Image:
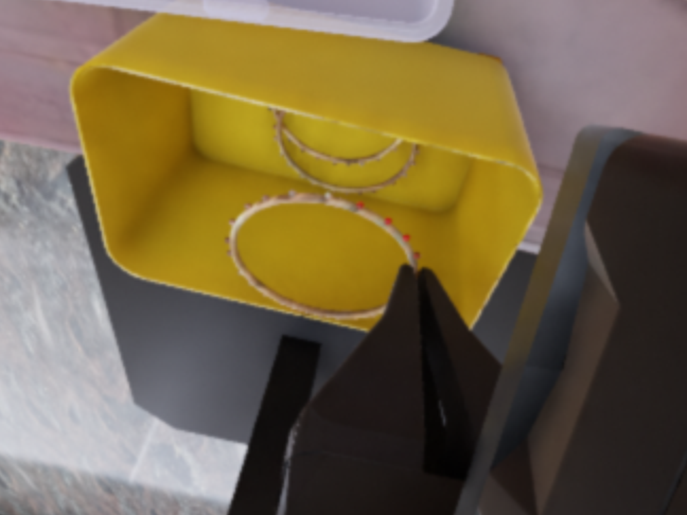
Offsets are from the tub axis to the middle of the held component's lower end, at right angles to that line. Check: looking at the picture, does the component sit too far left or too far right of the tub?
Too far right
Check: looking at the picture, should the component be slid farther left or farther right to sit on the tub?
Farther left
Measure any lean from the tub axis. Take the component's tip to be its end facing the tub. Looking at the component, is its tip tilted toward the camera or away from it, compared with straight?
toward
